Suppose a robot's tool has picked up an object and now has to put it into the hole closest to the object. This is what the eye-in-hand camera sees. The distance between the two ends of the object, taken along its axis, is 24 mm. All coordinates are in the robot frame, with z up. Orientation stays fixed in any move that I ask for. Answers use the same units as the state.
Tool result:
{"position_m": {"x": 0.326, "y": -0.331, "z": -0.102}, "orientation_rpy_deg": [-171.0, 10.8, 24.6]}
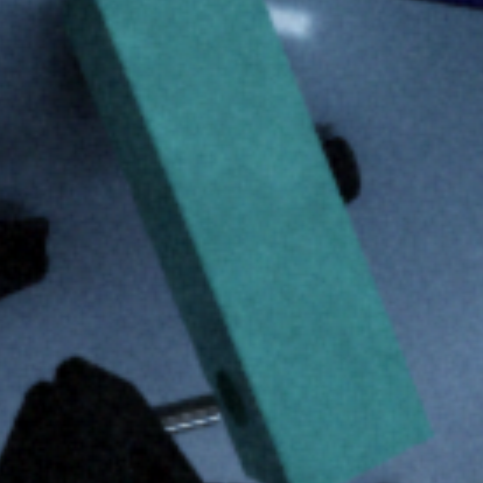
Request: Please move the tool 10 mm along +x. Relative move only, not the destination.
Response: {"x": 0.010, "y": 0.000, "z": 0.000}
